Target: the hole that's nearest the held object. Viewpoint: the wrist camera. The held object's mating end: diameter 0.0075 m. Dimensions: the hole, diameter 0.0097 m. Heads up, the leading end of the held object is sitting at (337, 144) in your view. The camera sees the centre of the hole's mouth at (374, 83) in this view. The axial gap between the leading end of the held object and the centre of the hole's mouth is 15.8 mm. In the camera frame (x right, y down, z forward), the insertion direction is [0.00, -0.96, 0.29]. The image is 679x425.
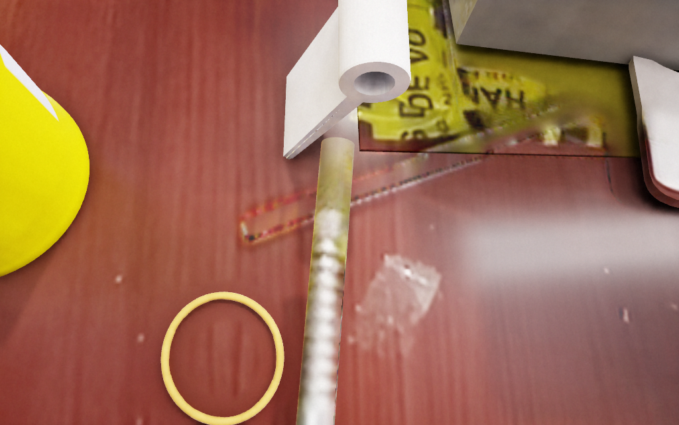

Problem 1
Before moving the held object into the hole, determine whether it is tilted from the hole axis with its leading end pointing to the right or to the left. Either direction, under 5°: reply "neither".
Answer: neither

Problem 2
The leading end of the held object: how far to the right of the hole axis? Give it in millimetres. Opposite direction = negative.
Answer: -8

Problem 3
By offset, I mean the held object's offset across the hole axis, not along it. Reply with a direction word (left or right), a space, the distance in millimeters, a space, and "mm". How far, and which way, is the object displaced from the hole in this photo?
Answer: left 8 mm

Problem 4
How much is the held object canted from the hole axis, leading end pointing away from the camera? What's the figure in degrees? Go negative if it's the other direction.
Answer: -2

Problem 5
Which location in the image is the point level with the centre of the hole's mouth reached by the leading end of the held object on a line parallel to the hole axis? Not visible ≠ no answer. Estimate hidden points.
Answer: (338, 81)

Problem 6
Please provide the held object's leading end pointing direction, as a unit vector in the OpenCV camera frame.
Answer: [0.07, -0.97, 0.25]

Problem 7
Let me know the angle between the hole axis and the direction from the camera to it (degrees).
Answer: 57

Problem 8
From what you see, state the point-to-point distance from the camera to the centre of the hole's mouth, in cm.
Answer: 10.5 cm

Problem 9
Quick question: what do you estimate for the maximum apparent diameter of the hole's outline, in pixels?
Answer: 42

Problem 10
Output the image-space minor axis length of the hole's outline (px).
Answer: 24
